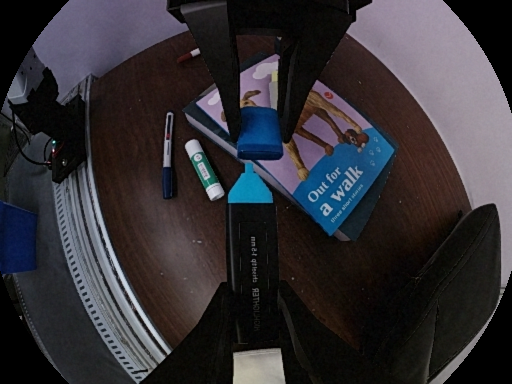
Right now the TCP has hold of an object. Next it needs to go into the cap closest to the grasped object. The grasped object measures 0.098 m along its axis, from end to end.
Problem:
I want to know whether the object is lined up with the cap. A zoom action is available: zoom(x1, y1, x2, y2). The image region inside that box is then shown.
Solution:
zoom(210, 120, 320, 230)
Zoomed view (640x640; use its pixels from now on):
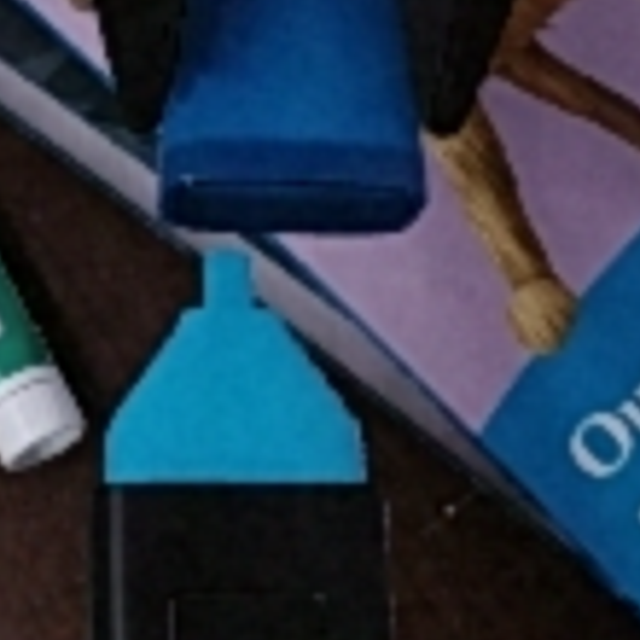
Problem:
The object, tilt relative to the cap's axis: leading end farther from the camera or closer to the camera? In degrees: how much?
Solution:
5° farther
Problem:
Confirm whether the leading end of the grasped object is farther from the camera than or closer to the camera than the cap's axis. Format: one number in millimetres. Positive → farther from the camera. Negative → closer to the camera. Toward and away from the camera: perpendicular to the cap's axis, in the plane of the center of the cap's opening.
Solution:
0
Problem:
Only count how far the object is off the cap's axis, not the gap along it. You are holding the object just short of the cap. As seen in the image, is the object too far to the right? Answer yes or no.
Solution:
No
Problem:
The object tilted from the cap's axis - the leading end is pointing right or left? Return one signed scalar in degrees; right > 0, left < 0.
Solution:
0
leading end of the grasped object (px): x=227, y=248
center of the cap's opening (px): x=293, y=209
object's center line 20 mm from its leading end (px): x=233, y=442
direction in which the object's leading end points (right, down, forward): [-0.04, -0.95, 0.30]
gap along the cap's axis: 4 mm
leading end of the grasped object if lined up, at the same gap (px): x=295, y=246
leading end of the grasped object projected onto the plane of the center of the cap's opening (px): x=226, y=211
